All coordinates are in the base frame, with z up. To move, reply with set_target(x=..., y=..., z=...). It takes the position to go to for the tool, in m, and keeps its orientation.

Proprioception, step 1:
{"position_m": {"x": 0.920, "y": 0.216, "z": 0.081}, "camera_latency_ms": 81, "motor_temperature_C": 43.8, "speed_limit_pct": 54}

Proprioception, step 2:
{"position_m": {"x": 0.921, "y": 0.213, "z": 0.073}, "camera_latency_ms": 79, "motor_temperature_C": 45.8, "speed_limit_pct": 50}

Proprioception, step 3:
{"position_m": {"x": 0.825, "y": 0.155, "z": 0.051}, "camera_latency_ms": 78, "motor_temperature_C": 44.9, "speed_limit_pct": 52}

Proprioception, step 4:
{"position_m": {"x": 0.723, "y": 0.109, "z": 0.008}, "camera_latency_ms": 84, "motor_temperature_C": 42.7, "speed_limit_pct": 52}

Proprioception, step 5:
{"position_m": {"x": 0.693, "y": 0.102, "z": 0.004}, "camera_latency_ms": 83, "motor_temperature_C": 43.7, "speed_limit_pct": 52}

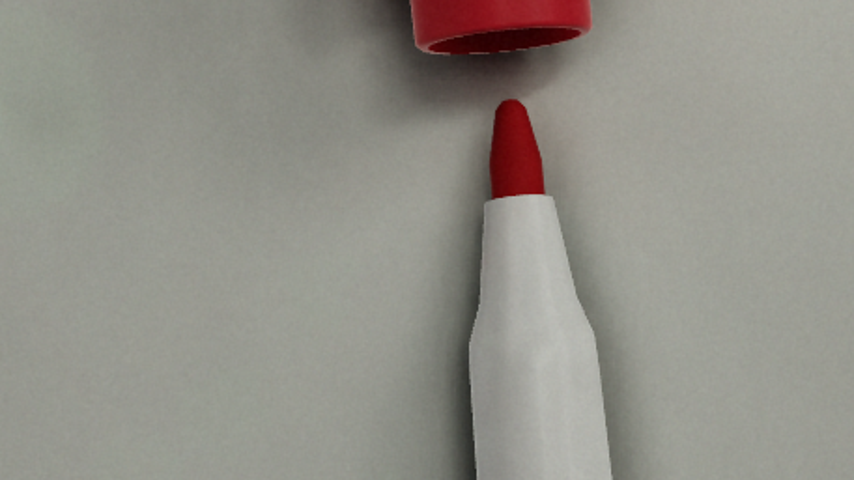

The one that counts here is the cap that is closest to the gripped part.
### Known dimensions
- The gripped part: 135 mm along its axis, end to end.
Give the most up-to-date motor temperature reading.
43.7 C

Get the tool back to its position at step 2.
set_target(x=0.921, y=0.213, z=0.073)
